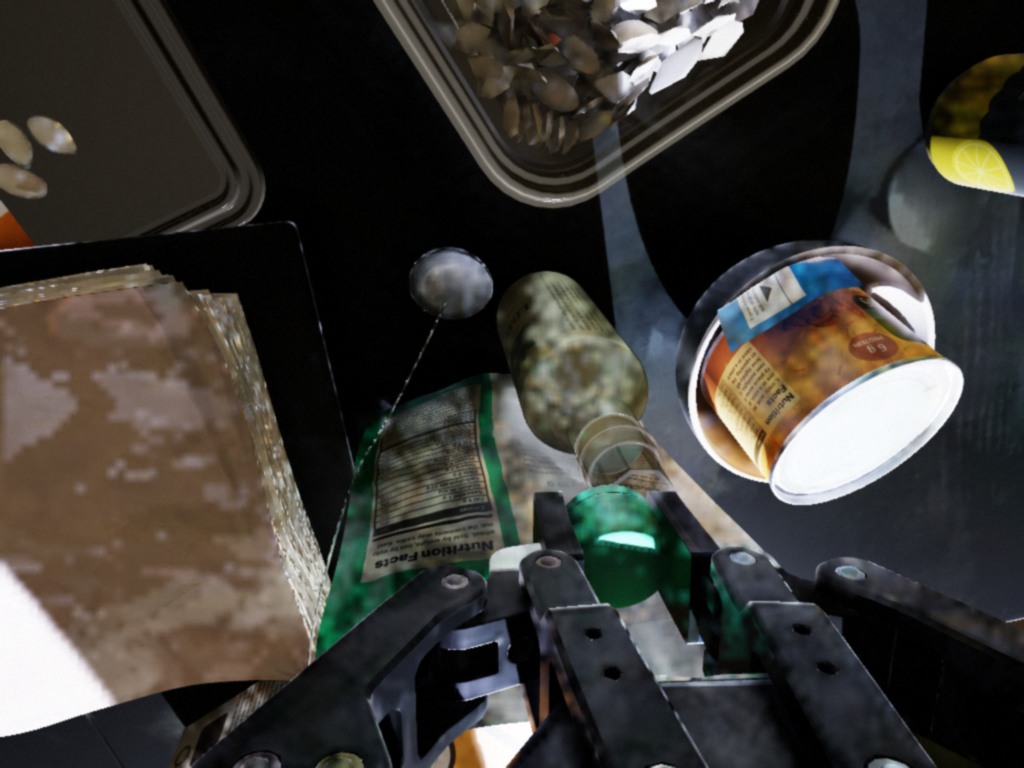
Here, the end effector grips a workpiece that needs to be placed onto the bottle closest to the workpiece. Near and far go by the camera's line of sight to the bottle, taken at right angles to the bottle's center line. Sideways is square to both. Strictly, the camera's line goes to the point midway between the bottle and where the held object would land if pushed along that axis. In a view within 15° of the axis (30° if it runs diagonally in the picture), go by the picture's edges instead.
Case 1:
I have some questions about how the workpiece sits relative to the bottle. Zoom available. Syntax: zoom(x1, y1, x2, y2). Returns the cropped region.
zoom(480, 370, 730, 620)
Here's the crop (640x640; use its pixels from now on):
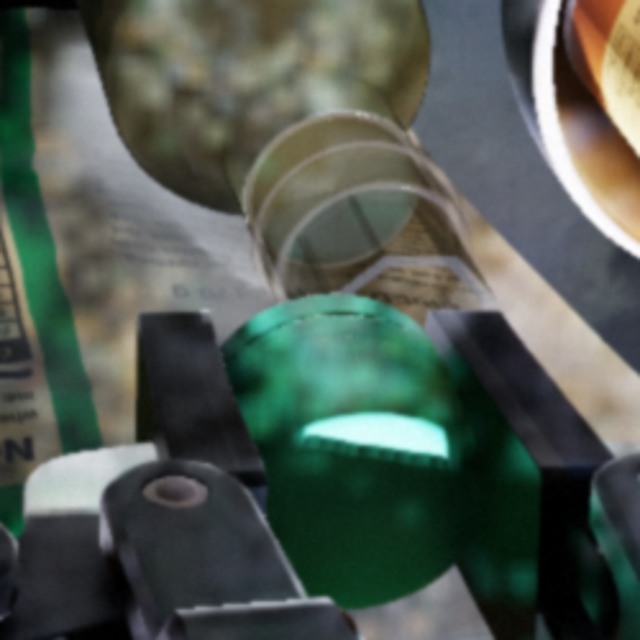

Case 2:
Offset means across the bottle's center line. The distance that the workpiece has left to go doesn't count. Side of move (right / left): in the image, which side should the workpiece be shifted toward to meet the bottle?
Right

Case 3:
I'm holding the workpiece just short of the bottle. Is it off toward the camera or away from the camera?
It's off toward the camera.

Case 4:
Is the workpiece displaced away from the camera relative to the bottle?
No

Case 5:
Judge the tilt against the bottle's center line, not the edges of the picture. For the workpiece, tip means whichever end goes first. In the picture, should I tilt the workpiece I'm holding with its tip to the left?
Yes

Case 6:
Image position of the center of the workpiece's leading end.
(322, 395)

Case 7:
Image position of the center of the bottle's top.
(406, 331)

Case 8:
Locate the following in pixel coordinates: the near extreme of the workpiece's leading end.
(277, 303)

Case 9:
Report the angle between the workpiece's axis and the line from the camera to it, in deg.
39

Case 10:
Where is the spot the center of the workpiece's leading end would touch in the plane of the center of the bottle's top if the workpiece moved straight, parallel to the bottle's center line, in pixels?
(294, 329)
